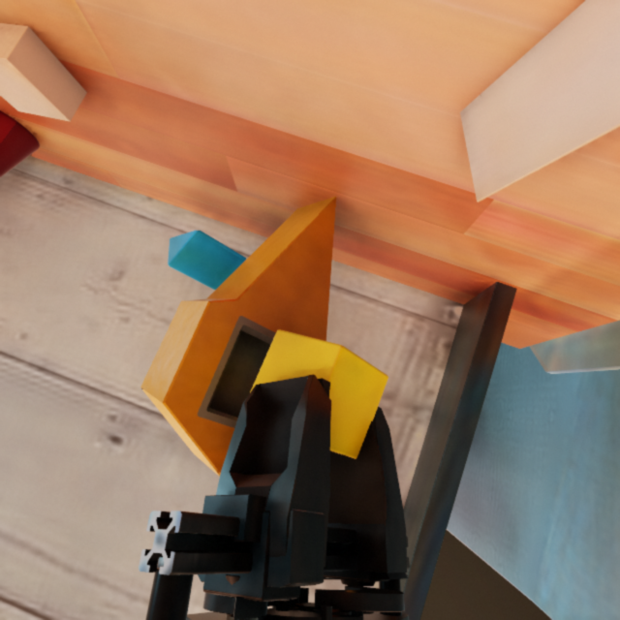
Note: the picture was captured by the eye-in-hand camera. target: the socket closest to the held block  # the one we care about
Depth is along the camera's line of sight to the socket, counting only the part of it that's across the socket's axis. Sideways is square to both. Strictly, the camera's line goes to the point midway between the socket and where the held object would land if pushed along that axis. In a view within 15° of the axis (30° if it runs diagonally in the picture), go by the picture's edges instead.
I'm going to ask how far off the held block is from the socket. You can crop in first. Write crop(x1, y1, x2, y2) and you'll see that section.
crop(160, 290, 370, 500)
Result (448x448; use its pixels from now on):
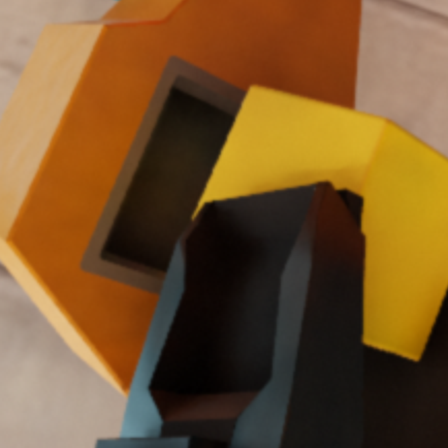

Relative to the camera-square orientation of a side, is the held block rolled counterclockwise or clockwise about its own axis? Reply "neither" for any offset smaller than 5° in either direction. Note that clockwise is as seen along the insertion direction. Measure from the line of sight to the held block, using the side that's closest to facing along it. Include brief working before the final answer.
Across its leading end, its midline runs from (236, 279) to (305, 116)
Square to the camera, that would run from (240, 280) to (302, 114)
So it's rolled about 3° clockwise
=> neither

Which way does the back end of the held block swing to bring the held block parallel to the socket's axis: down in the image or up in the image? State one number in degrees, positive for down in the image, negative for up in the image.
-2

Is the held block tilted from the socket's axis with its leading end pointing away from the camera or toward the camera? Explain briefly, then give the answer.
Leading end at (272, 196)
20 mm back along its center line: (361, 230)
If it were straight, that would be at (345, 218)
The difference has a component of 21.5 px away from the camera
At about 5.23 px/mm, that's 21.5 / 5.23 = 4.1 mm
Its back end leans asin(4.1 / 20) = 12° that way, so its leading end points toward the camera
=> toward

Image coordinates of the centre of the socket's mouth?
(218, 196)

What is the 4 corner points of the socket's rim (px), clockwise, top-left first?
(177, 73), (320, 143), (256, 311), (98, 258)

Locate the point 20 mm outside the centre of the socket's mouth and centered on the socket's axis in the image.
(278, 216)

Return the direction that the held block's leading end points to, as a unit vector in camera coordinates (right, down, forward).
[-0.71, -0.13, 0.69]

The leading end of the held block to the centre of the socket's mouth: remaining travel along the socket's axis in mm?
17.0 mm

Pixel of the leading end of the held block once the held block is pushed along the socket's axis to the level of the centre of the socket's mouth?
(221, 180)
